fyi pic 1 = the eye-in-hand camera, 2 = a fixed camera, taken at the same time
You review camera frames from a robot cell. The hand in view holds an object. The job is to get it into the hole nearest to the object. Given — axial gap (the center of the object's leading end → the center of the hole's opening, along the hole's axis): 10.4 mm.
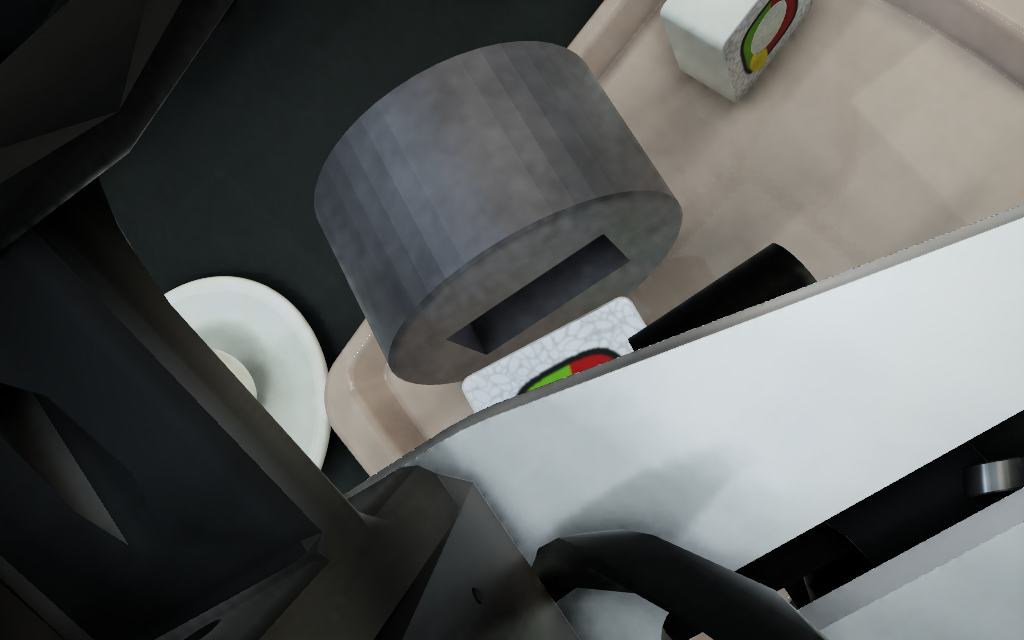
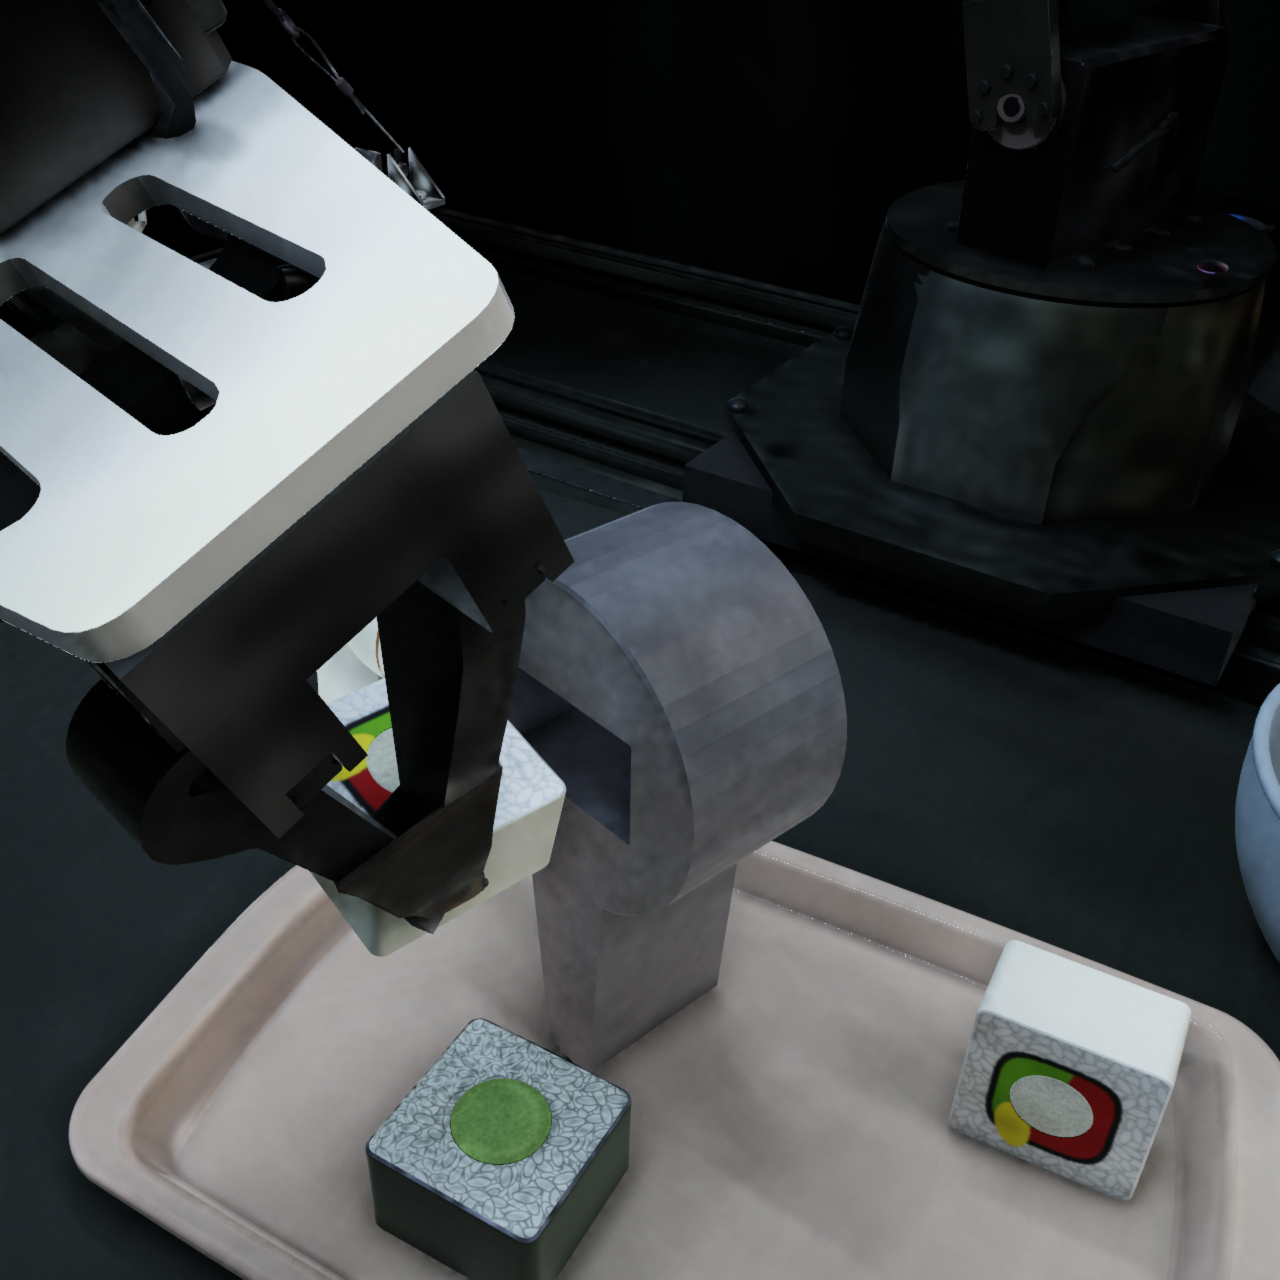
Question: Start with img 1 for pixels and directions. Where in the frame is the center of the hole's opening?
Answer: [540, 298]

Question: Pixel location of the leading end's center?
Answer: [546, 350]

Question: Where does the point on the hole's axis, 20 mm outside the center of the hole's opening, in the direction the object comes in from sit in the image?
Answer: [586, 379]

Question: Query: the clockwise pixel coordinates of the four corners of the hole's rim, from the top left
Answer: [445, 339], [603, 233], [630, 260], [486, 354]

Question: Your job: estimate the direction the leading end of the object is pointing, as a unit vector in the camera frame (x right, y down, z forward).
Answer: [-0.46, -0.83, 0.32]

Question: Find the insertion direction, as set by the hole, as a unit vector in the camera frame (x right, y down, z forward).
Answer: [-0.46, -0.82, 0.34]

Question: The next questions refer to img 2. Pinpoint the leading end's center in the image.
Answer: [500, 754]

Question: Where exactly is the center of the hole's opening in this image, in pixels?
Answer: [560, 746]

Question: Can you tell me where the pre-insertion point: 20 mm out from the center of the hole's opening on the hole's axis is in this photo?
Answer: [470, 791]

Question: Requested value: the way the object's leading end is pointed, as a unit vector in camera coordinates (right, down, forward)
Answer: [0.75, -0.36, 0.56]

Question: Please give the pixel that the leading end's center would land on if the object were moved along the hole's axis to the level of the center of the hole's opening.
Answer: [546, 732]

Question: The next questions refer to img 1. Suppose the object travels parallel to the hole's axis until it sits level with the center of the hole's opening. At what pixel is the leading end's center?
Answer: [522, 309]

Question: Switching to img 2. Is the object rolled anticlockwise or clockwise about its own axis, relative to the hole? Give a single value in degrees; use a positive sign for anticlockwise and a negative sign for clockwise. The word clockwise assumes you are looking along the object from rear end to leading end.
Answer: -16

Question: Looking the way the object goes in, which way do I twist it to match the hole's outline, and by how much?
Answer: Counterclockwise, 16°

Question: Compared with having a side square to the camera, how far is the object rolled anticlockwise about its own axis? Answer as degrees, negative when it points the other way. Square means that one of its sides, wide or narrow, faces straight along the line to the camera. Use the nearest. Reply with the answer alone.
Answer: 31

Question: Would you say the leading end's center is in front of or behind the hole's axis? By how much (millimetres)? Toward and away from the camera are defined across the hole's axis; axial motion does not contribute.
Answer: 3 mm behind

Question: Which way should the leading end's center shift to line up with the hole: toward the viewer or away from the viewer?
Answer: toward

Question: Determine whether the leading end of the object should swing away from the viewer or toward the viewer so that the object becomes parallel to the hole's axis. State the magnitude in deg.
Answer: 1° away
